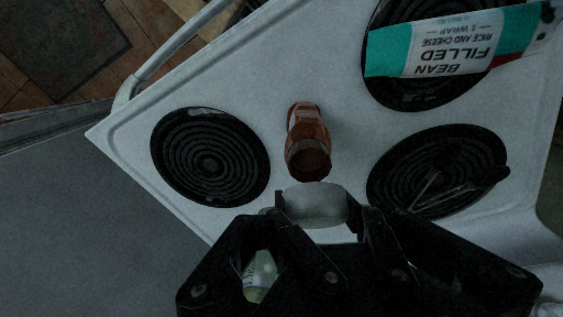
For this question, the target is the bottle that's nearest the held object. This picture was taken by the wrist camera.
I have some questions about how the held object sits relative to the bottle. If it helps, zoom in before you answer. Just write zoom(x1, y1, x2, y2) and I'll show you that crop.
zoom(260, 130, 400, 270)
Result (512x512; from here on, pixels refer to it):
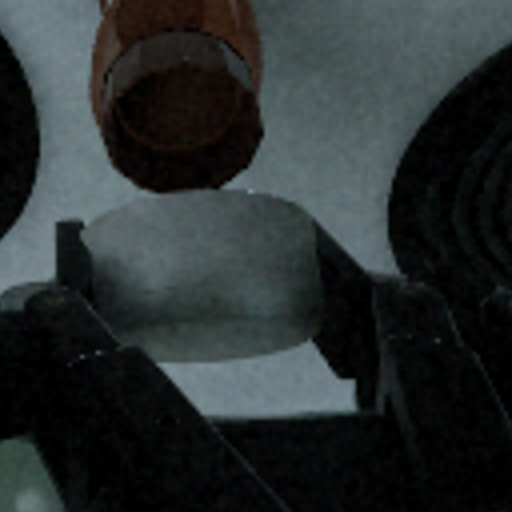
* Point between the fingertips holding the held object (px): (180, 245)
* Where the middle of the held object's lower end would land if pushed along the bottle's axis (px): (180, 133)
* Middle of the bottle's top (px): (182, 133)
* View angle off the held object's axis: 70°
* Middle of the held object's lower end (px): (193, 236)
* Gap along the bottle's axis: 44.0 mm

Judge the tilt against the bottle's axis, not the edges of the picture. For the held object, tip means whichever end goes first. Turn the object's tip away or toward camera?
away

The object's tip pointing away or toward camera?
toward
